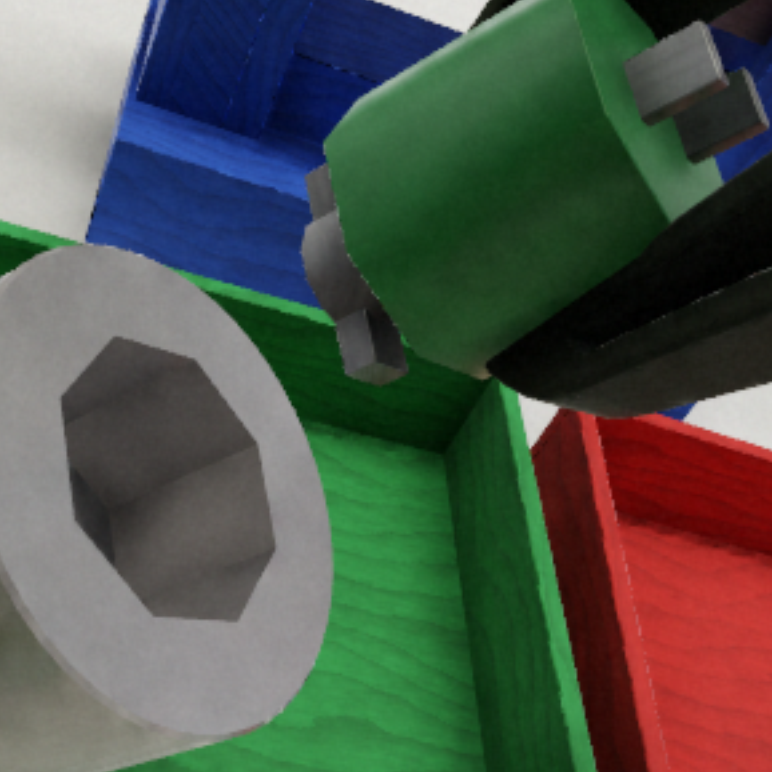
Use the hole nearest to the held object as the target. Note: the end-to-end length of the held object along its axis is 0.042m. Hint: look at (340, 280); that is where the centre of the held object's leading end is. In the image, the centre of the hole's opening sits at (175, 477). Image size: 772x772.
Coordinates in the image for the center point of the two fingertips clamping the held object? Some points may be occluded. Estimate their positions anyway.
(508, 236)
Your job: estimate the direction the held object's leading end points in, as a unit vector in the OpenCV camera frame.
[-0.76, 0.35, 0.55]
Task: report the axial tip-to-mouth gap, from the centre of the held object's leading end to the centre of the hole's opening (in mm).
22 mm
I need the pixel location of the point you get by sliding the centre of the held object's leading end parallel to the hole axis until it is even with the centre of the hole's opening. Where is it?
(183, 360)
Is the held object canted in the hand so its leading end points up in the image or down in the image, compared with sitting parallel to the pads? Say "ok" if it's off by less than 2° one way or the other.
ok
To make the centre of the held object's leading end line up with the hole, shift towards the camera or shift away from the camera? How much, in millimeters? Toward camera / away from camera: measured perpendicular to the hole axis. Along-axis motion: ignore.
Towards, 10 mm
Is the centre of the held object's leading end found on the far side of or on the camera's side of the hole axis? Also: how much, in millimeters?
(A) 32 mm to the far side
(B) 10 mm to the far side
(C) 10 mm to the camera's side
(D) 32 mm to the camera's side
B
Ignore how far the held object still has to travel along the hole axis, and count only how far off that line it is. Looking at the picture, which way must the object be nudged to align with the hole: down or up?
Down
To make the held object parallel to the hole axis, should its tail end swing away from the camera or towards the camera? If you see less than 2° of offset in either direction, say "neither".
neither
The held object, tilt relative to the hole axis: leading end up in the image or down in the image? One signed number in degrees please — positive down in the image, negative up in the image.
0.2
